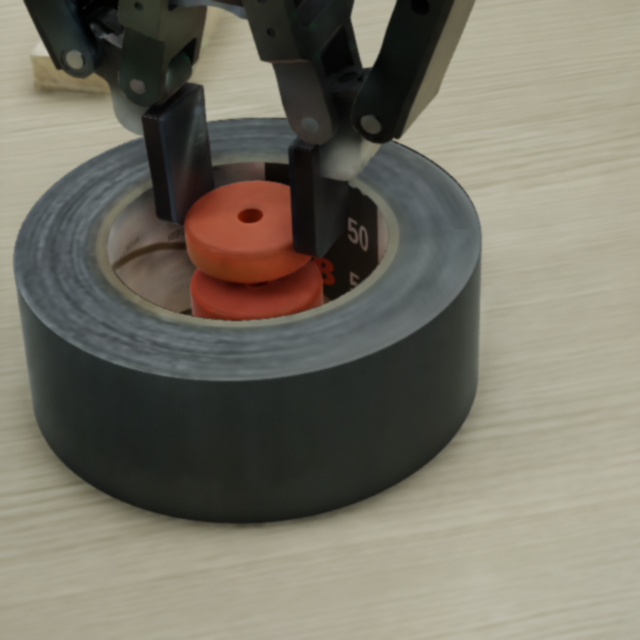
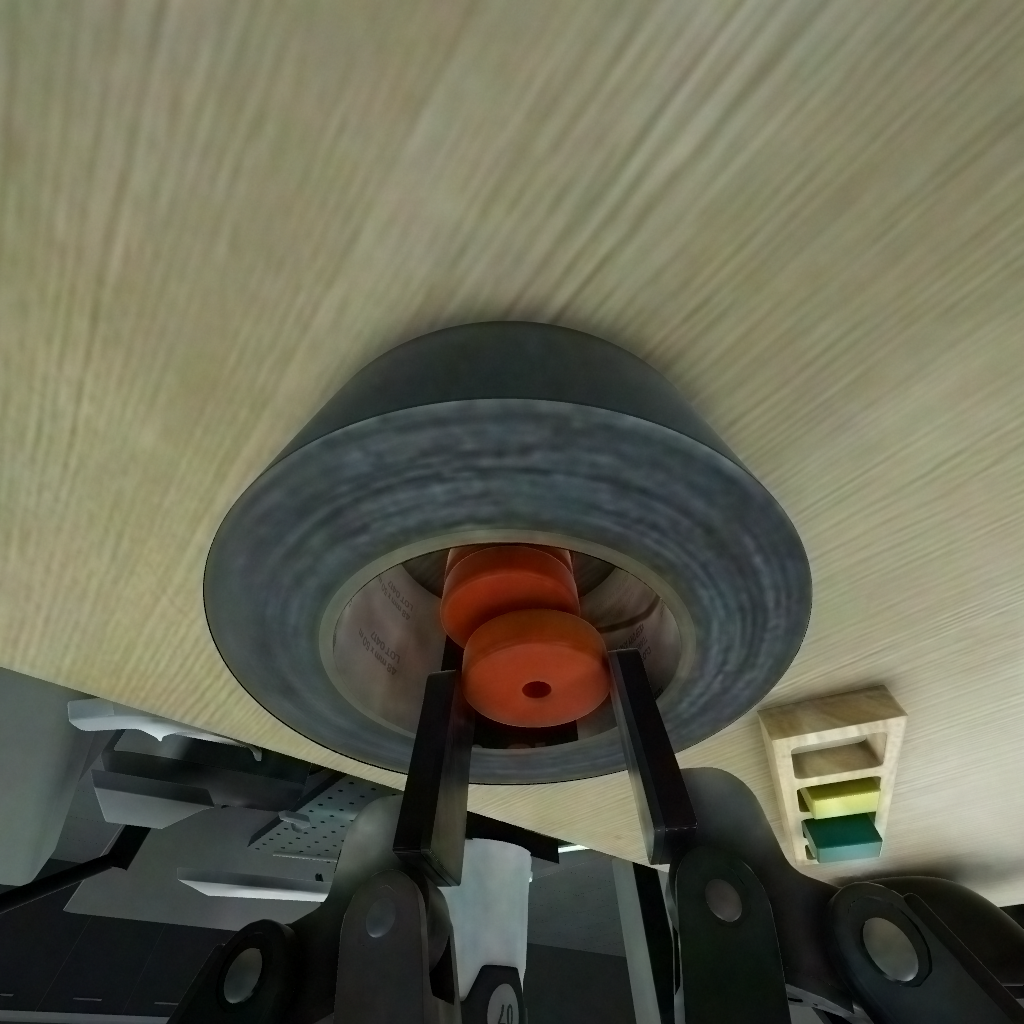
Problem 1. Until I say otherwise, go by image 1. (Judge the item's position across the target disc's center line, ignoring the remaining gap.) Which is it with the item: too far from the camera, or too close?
Too far from the camera, 9.7 mm.

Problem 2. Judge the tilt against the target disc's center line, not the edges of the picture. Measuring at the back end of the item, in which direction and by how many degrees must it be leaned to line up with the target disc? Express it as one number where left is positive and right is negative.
-2°

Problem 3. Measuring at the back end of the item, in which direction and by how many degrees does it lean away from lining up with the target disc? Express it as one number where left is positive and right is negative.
+2°
